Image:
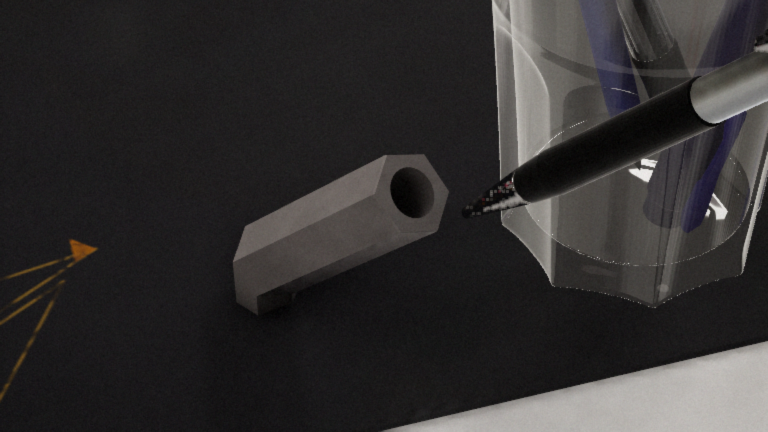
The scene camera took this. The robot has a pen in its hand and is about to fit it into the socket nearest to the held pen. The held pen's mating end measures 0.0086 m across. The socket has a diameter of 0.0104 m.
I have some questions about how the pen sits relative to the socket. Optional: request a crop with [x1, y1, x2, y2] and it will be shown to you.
[320, 110, 570, 360]
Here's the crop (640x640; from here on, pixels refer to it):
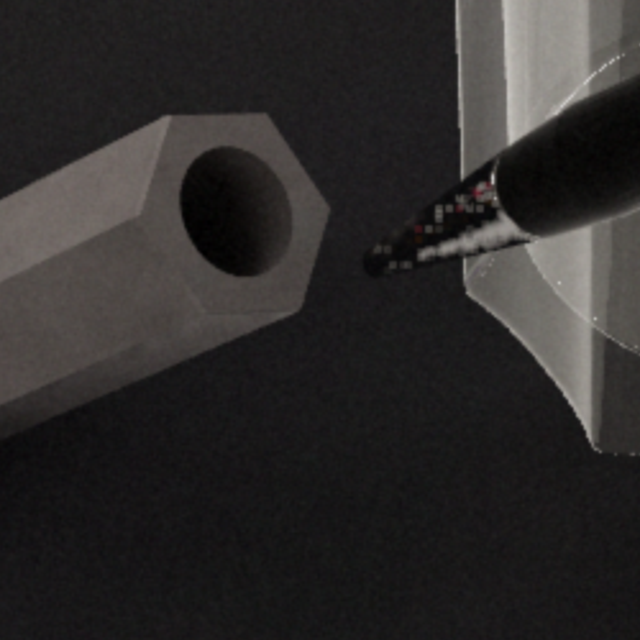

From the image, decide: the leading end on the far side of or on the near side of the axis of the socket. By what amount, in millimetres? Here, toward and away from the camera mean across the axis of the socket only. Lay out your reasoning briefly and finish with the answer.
Leading end at [372, 264], socket at [236, 211]
Gap along the axis ≈ 16.6 mm
Pushed straight in, it lands at [247, 319]
Its miss has a component of 34.4 px to the near side
Scale that way ≈ 10.31 px/mm
Offset = 34.4 / 10.31 = 3.3 mm
Answer: Near side, 3.3 mm

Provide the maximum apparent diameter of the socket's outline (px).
135 px

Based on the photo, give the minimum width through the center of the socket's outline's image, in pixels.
106 px

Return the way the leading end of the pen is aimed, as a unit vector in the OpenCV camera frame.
[-0.54, 0.26, 0.80]

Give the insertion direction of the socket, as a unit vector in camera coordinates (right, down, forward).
[-0.54, 0.25, 0.80]

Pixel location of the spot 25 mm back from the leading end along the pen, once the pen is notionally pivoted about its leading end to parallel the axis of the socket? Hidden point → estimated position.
[580, 174]

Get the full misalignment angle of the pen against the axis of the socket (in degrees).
1°

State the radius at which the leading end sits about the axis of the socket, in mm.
8.6 mm
